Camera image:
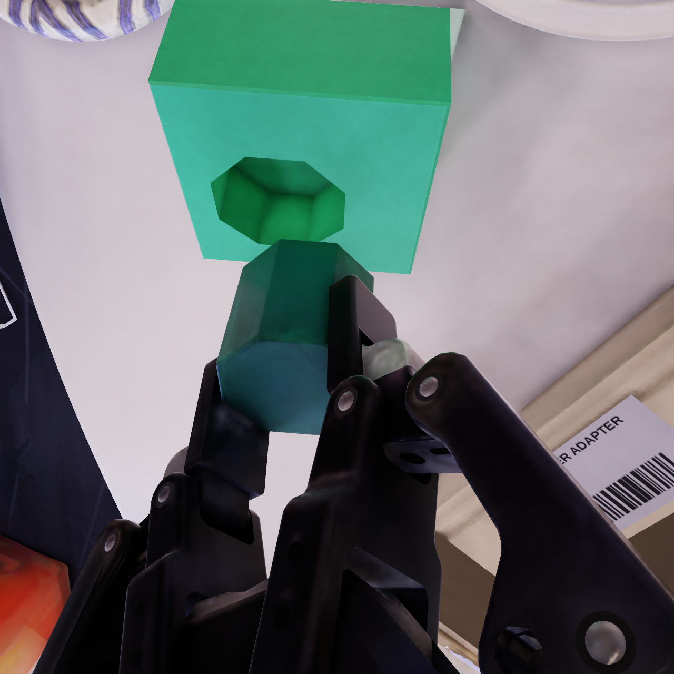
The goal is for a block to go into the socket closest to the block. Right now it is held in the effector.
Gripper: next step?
Tilt the block's tail end 16° away from the camera, pivoting on its leading end. Move the block 12 mm left and 7 mm towards the camera. Then guide it straight in.
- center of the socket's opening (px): (279, 206)
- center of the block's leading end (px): (308, 291)
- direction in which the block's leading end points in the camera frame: [0.07, -0.72, 0.69]
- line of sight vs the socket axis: 51°
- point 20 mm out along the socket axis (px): (271, 259)
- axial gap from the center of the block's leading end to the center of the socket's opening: 25 mm
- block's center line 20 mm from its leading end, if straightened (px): (301, 350)
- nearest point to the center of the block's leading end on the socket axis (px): (269, 272)
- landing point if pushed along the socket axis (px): (315, 227)
